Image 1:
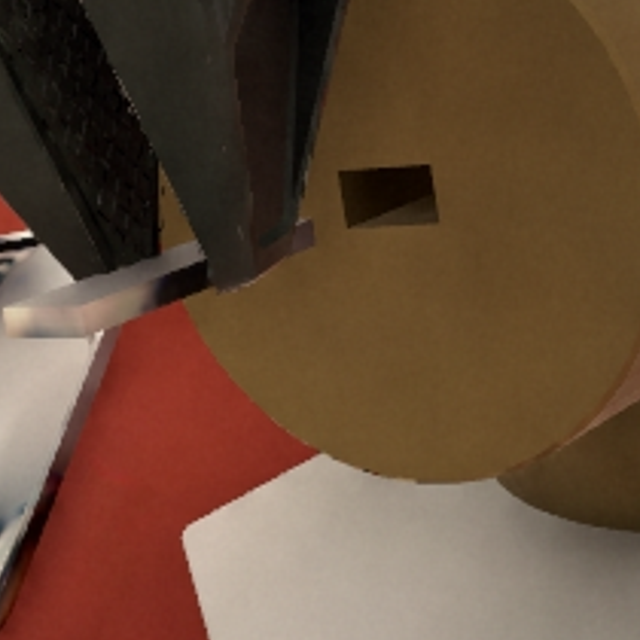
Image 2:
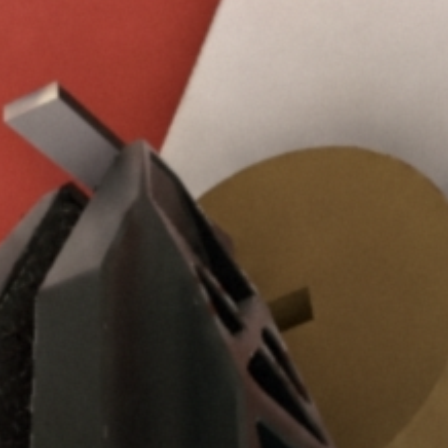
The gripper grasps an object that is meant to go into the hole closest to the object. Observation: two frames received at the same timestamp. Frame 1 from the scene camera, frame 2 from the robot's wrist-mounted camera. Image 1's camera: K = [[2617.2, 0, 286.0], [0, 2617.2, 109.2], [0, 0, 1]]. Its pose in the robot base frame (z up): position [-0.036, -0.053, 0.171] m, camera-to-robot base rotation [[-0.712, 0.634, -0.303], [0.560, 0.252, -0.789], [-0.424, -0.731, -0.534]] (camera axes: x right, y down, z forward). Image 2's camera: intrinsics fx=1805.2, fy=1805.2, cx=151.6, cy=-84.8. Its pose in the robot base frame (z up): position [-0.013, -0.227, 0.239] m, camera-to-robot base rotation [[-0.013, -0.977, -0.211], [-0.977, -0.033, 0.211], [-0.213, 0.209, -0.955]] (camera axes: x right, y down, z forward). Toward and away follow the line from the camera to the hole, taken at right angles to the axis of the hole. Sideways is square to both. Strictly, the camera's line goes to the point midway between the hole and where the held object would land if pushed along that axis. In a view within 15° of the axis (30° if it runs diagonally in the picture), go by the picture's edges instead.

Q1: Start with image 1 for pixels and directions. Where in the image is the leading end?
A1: (289, 229)

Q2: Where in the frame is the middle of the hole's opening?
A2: (388, 197)

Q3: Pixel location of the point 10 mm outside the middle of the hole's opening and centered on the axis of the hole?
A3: (316, 225)

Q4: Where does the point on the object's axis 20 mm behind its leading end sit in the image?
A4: (136, 286)

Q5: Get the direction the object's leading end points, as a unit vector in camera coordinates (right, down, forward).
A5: [0.49, -0.14, 0.86]

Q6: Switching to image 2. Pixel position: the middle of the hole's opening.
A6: (277, 316)

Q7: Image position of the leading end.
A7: (214, 255)

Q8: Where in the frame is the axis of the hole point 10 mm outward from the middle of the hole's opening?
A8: (233, 268)

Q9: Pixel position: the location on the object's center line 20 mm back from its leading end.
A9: (102, 158)

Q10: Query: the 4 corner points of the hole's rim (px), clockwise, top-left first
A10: (242, 312), (308, 285), (313, 319), (246, 346)

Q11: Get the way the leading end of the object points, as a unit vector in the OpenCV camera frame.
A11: [0.56, 0.58, 0.59]

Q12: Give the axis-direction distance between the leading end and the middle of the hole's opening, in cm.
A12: 1.37

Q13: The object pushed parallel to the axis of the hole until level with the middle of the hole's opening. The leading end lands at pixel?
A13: (276, 320)

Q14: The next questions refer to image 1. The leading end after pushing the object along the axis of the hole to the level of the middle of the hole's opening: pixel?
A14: (390, 190)

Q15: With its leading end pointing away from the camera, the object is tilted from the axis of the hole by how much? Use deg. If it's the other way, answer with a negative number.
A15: 4

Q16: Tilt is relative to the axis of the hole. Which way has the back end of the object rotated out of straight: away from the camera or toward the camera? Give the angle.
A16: Toward the camera, 4°

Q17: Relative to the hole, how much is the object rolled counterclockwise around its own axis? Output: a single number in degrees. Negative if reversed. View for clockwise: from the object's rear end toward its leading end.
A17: -1
